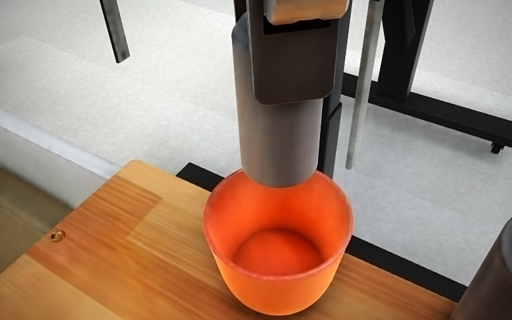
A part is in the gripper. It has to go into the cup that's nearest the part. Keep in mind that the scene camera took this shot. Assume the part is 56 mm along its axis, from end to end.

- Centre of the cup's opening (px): (277, 213)
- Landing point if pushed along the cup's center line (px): (279, 197)
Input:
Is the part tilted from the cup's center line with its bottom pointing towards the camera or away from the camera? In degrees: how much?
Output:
0.7 degrees towards
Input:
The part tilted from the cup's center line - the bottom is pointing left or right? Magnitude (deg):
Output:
0.1 degrees right
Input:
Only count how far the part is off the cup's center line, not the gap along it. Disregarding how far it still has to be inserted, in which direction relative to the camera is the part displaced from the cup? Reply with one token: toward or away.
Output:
away
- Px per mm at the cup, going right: 2.6
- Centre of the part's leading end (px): (279, 161)
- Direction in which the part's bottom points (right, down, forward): [0.04, 0.72, 0.69]
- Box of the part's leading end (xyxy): [241, 136, 317, 189]
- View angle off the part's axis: 46.0 degrees
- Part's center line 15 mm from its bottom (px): (279, 129)
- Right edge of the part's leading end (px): (317, 161)
